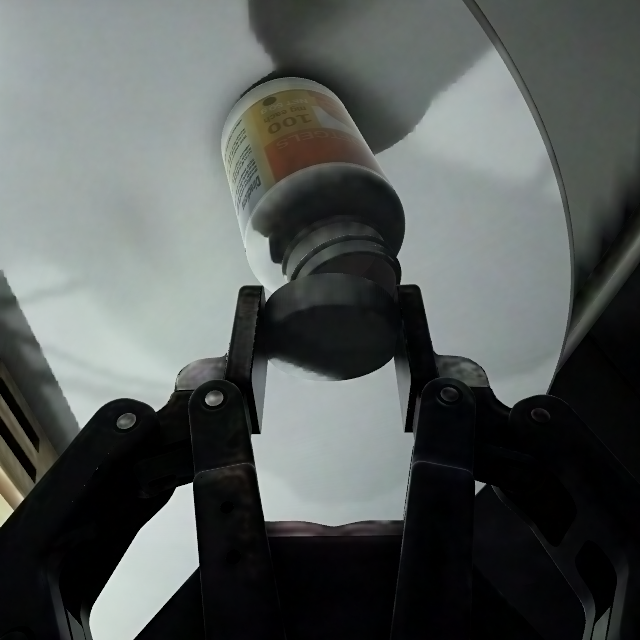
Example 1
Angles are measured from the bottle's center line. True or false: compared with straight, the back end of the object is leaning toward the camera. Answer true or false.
false

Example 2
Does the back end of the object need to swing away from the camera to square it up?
No

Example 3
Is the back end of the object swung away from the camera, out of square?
Yes

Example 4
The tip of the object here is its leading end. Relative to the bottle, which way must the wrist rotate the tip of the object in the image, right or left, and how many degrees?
Left, 14 degrees

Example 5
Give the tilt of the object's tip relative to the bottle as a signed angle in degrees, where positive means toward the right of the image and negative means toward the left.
+14°

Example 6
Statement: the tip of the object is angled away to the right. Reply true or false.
true

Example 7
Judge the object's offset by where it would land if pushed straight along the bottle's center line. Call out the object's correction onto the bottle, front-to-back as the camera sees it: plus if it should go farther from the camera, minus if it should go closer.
+4.1 mm

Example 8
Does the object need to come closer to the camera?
No.

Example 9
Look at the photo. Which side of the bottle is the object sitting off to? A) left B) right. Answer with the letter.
A

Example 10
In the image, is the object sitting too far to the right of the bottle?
No

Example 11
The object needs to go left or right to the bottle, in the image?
Right
